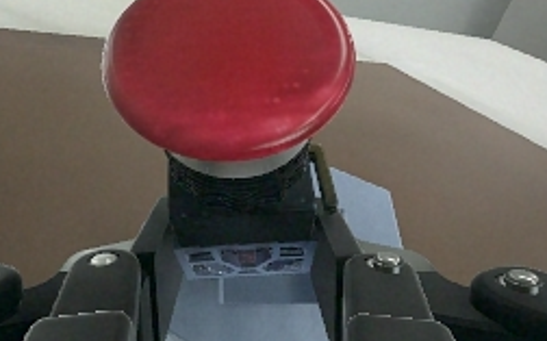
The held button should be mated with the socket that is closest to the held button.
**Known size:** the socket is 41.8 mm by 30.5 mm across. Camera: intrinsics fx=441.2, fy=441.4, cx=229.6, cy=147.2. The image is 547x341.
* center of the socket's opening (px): x=283, y=253
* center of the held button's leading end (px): x=246, y=240
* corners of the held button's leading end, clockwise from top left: x=188, y=210, x=301, y=202, x=311, y=273, x=186, y=281
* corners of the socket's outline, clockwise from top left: x=217, y=211, x=345, y=207, x=360, y=302, x=215, y=305
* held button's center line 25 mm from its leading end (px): x=240, y=200
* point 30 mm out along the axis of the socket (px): x=286, y=208
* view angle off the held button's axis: 22.8°
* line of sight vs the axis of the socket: 21.9°
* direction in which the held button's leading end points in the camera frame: [0.09, 0.56, 0.82]
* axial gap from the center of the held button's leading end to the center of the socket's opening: 8.2 mm
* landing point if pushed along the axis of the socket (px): x=247, y=250
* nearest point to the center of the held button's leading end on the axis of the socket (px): x=284, y=242

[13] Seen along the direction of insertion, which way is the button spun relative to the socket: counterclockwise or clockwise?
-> It's spun counterclockwise.

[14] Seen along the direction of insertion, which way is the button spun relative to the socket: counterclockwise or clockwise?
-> It's spun counterclockwise.

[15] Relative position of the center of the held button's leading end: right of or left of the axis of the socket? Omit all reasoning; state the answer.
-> left

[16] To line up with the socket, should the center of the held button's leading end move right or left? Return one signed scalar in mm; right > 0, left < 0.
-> 11.1

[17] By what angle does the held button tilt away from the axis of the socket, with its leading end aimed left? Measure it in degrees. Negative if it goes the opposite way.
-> -0.5

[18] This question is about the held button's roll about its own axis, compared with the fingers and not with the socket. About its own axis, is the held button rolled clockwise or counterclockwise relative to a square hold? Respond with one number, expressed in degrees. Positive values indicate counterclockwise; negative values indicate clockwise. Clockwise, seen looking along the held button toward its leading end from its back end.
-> 1.6

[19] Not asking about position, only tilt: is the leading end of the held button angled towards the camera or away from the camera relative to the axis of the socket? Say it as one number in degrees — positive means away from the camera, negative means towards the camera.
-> 0.9
